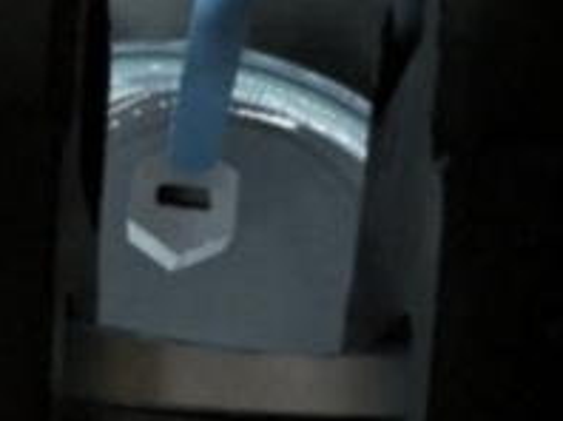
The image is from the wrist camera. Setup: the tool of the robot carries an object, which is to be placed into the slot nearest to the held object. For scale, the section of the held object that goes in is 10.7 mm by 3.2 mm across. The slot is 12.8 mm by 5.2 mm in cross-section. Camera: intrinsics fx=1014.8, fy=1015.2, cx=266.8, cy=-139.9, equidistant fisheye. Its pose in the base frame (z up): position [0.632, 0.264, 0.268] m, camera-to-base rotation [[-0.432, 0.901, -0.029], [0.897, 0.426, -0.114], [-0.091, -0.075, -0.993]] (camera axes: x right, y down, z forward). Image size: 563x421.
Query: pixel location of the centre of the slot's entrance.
x=184, y=196

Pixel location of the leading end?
x=191, y=168

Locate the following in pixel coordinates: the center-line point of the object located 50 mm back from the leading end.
x=207, y=62

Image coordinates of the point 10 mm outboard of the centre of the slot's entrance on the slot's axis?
x=186, y=188

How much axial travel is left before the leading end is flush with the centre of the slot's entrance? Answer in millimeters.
Hard to tell from nearly end-on: about 1 to 26 mm. A look from the side would settle it.

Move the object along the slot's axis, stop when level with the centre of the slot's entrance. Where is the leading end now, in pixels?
x=188, y=181

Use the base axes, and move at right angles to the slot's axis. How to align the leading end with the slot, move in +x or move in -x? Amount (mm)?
+x, 3.2 mm

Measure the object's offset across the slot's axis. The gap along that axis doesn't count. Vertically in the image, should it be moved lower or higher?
Lower

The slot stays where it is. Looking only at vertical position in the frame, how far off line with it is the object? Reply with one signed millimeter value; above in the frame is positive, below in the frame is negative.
+3.7 mm

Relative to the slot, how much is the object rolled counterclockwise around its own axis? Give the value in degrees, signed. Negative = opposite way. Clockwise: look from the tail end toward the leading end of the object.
3

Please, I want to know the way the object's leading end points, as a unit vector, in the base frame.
[0.60, 0.07, -0.80]

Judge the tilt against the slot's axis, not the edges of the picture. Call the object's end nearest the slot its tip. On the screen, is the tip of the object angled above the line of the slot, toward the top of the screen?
No

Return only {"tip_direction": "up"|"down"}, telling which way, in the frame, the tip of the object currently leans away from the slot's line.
{"tip_direction": "down"}

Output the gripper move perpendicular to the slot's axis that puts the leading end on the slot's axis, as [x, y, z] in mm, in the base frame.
[3.2, 0.9, 1.7]
